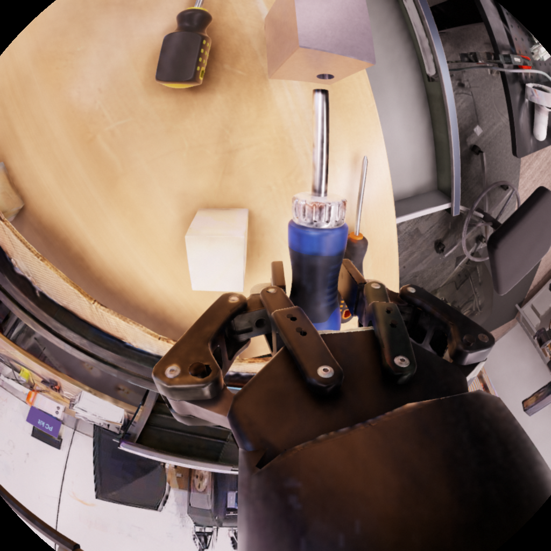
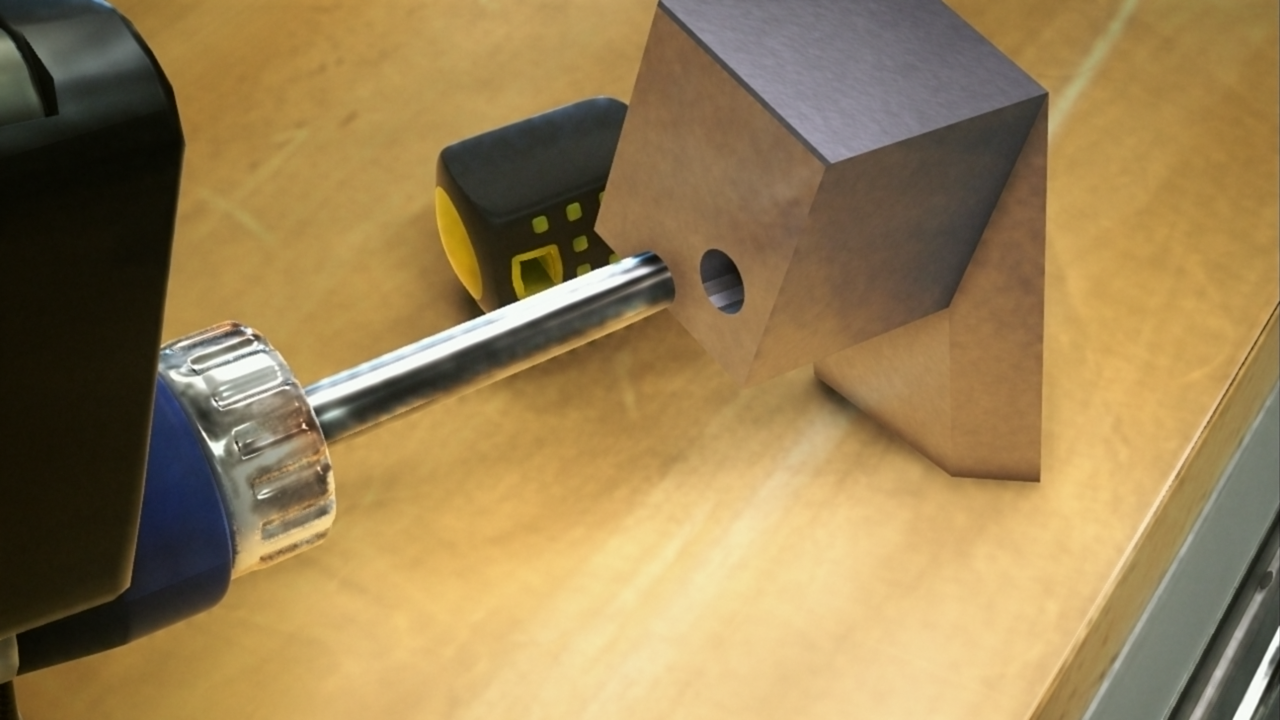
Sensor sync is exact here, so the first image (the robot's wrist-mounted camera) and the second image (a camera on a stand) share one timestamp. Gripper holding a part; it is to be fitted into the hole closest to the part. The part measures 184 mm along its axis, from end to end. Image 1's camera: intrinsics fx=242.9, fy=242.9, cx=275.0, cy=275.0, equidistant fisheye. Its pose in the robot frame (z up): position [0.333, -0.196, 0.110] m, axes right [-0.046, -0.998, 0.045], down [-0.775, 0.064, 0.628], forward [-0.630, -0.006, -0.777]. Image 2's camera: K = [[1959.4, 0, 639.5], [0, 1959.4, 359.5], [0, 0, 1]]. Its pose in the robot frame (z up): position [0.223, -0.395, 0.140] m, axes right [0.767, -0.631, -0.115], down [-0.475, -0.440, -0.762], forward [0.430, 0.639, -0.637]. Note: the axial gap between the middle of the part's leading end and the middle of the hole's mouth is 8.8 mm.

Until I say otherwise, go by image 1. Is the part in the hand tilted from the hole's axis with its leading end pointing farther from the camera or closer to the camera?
Closer

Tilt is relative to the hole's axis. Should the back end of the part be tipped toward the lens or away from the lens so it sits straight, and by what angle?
Toward the lens, 3°

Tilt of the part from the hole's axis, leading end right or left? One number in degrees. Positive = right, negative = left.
+3

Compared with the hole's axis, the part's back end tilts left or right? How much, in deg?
3° left

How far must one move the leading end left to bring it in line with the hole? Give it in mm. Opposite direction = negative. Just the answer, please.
-2.9

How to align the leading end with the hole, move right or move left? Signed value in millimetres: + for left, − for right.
-2.9

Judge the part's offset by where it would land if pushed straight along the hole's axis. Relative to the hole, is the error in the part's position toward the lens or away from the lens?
Toward the lens

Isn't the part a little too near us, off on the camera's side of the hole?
Yes
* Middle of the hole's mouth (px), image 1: (325, 76)
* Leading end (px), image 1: (320, 90)
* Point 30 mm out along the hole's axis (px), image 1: (328, 130)
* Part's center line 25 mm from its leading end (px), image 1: (320, 136)
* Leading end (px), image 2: (657, 278)
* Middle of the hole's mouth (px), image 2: (722, 281)
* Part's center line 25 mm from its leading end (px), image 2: (501, 339)
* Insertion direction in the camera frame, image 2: [0.78, -0.29, 0.56]
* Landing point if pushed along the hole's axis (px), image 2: (706, 261)
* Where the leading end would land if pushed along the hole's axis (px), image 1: (319, 75)

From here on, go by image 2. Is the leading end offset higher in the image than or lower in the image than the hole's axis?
Higher
